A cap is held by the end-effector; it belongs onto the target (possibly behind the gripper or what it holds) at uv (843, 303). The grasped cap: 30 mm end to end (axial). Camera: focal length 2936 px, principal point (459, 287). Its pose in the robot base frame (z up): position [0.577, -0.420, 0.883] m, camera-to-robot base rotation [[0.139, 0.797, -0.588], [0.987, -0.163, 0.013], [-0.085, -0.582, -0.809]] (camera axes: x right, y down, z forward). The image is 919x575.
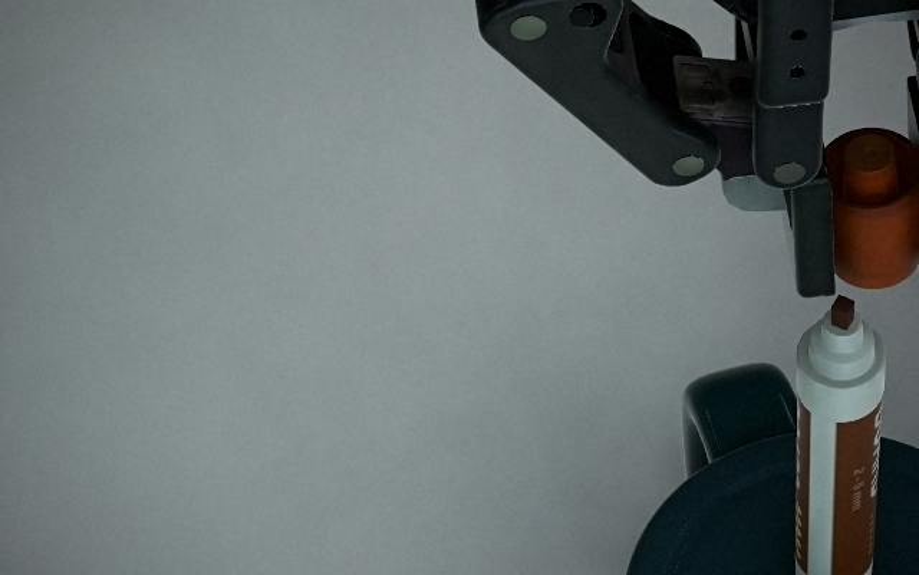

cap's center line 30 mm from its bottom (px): (869, 153)
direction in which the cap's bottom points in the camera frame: [0.14, 0.59, 0.79]
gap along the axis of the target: 16 mm
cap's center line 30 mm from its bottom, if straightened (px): (878, 154)
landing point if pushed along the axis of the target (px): (871, 300)

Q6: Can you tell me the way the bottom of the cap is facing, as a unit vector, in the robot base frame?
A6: [0.02, 0.05, -1.00]

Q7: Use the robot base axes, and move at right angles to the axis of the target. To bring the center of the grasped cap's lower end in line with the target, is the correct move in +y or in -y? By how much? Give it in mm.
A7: -y, 6 mm

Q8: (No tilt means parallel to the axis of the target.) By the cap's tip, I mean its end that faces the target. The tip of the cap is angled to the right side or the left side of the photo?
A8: It is angled to the right side.

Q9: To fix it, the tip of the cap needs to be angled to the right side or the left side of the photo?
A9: It needs to be angled to the left side.

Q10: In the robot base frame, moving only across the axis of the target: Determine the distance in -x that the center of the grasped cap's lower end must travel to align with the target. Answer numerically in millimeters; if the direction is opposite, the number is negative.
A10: 0

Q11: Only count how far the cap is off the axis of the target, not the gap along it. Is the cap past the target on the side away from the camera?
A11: Yes

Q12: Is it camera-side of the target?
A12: No.

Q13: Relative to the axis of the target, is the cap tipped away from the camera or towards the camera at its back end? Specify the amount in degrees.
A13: away, 1 deg

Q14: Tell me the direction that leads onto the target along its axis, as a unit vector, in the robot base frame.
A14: [0.00, 0.00, -1.00]
